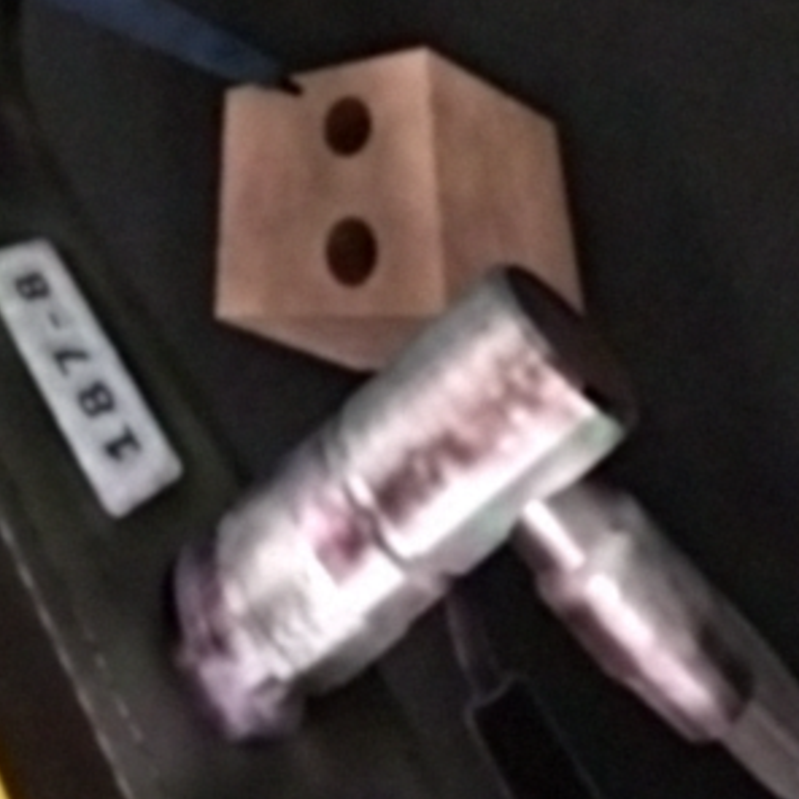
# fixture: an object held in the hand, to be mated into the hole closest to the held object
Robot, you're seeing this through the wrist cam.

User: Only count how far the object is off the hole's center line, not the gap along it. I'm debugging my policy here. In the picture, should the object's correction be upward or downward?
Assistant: Downward

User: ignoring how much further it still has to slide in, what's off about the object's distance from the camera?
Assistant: it's too far

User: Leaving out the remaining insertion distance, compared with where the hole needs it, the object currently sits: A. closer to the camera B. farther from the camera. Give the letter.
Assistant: B

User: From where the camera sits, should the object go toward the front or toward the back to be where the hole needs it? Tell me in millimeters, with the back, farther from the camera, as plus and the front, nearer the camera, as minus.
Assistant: -4.0 mm
